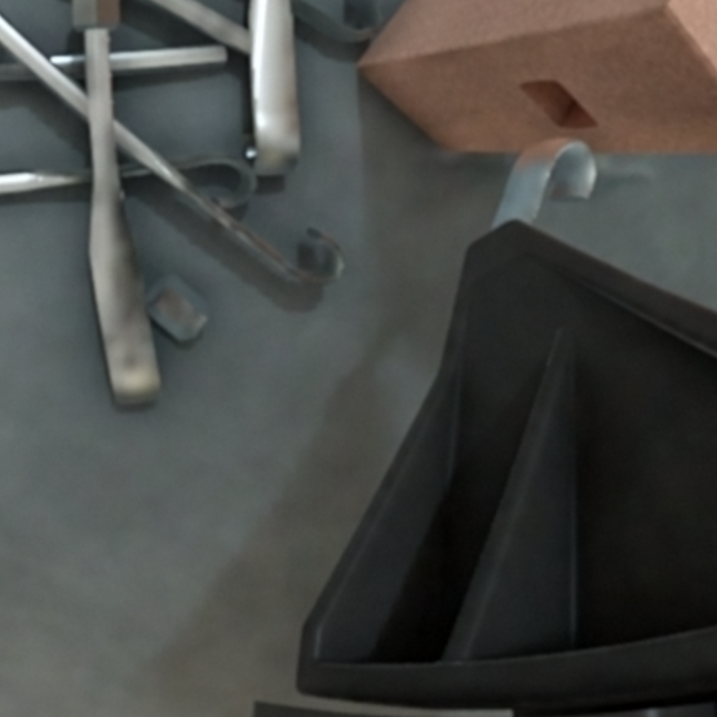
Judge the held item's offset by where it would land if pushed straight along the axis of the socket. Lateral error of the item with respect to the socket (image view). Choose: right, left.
Right
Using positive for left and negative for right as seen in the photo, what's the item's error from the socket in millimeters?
-5.2 mm
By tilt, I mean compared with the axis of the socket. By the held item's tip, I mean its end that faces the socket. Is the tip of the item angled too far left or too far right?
Too far left
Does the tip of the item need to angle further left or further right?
Further right
